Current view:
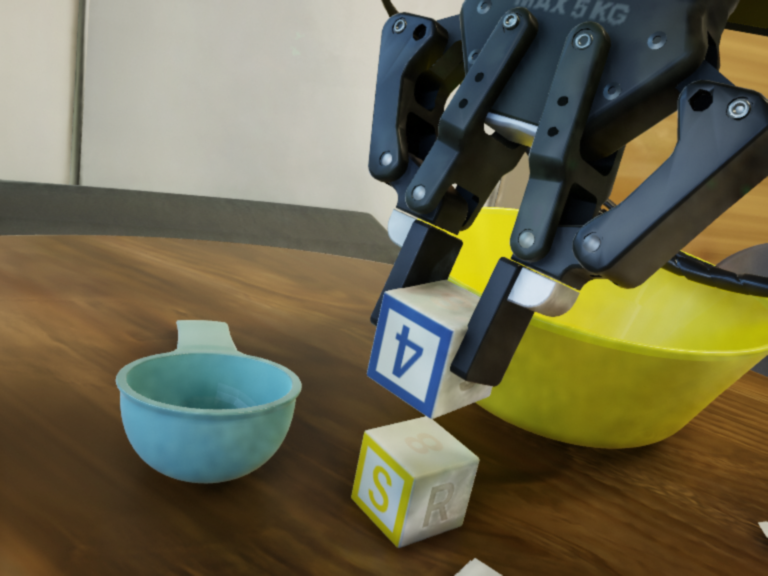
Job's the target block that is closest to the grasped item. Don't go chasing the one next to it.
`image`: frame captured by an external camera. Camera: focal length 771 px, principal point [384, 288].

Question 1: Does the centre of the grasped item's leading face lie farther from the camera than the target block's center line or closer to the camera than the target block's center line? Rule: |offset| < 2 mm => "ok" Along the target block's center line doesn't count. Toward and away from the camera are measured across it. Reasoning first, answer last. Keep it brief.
Bottom at [428, 386], target block at [422, 443]
Gap along the axis ≈ 25.6 mm
Pushed straight on, it lands at [413, 452]
Its miss has a component of 10.7 px closer to the camera
Scale that way ≈ 1.59 px/mm
Offset = 10.7 / 1.59 = 6.7 mm
=> Closer

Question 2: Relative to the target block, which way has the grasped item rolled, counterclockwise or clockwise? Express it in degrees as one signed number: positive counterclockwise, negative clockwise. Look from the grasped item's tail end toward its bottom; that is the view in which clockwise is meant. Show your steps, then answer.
Across its bottom, its midline runs from [395, 366] to [462, 408]
Matched to the target block, that would run from [401, 365] to [457, 410]
So it's rolled about 9° counterclockwise
=> 9

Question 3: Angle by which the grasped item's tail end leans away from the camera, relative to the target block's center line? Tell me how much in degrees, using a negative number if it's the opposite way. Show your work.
If it were straight, the grasped item would be seen about 62° from end-on
It's seen about 62° from end-on
Its tail end leans 62 - 62 = 0°
=> 0

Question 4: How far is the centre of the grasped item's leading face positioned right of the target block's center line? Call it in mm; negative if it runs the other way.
-2.2

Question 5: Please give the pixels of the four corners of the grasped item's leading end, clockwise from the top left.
[363, 376], [425, 357], [491, 397], [431, 421]

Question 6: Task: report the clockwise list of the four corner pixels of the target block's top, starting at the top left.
[363, 429], [428, 413], [481, 458], [414, 478]

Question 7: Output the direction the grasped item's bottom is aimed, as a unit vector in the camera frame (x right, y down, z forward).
[-0.18, 0.91, 0.36]

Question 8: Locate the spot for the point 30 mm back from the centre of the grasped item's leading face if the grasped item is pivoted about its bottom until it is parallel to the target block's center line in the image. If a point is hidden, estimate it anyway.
[446, 303]
